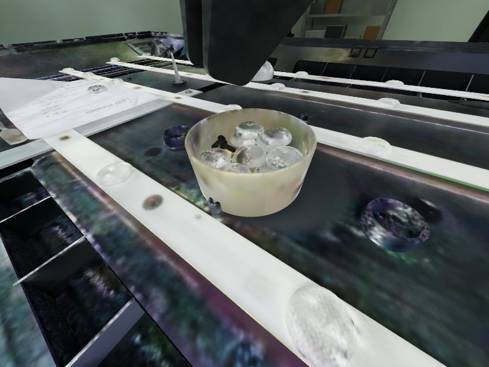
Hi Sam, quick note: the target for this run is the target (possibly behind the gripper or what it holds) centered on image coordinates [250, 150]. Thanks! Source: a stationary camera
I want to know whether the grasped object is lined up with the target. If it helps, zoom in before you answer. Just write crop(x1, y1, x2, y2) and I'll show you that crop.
crop(160, 40, 340, 220)
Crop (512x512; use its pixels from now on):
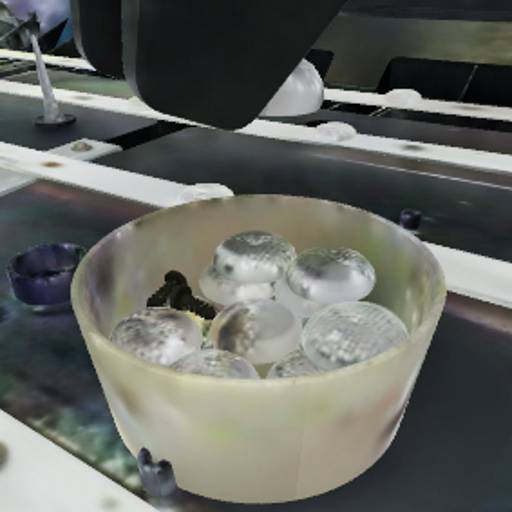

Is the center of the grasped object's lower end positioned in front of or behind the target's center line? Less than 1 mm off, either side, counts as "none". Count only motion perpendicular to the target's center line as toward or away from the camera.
in front

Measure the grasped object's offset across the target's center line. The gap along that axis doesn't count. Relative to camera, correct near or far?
Far

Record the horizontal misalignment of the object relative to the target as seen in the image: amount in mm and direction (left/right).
1 mm left

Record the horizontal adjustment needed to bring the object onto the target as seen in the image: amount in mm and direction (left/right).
1 mm right

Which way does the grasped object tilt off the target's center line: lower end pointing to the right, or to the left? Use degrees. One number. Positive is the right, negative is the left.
-5.5
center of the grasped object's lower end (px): (250, 98)
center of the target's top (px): (256, 313)
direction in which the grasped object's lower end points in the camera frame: [-0.07, 0.74, 0.67]

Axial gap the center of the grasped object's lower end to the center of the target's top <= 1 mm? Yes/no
no
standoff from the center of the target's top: 32 mm
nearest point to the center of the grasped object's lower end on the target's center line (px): (255, 83)
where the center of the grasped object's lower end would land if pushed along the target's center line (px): (252, 339)
